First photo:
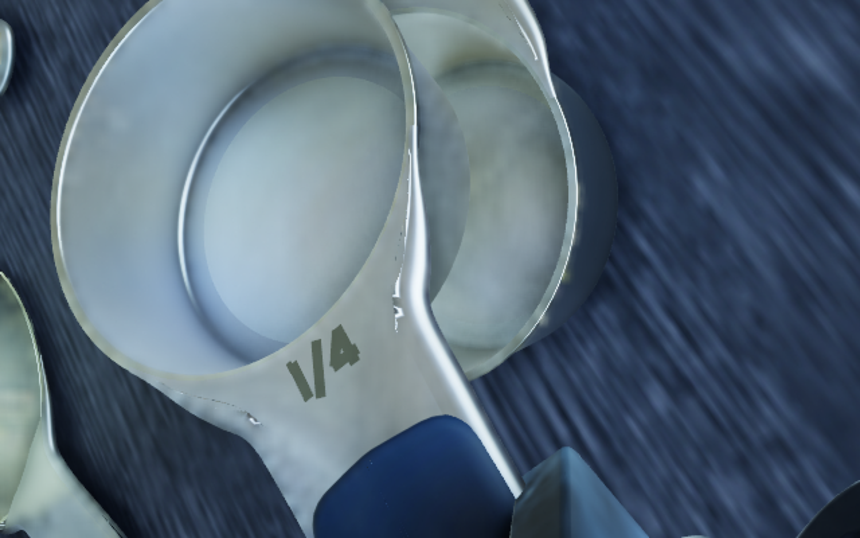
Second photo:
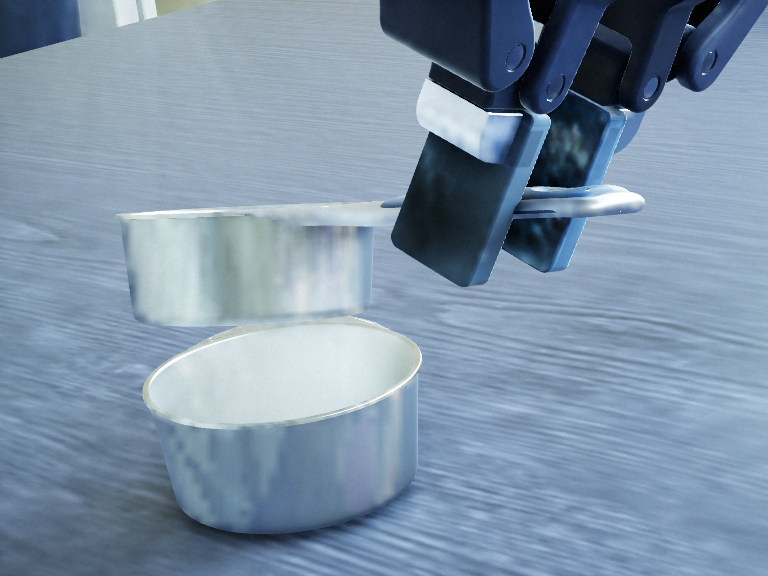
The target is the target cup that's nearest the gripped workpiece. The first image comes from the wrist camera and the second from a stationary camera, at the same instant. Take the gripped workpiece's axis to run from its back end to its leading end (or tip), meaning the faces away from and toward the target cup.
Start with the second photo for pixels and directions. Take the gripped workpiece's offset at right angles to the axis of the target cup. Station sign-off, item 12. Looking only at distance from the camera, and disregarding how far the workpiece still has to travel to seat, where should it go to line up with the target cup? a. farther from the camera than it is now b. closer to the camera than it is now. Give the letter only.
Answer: a

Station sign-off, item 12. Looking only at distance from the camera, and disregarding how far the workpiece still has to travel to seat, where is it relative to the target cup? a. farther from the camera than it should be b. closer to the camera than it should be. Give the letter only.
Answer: b

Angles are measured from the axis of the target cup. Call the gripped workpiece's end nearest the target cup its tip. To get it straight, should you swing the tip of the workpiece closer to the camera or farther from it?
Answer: farther

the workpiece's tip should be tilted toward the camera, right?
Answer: no

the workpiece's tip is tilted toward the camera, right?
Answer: yes

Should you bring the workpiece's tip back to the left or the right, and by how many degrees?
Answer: The right, 5°

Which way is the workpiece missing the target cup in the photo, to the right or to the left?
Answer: It's missing it to the left.

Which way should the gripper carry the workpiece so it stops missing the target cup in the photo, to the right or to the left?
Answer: It should carry it to the right.
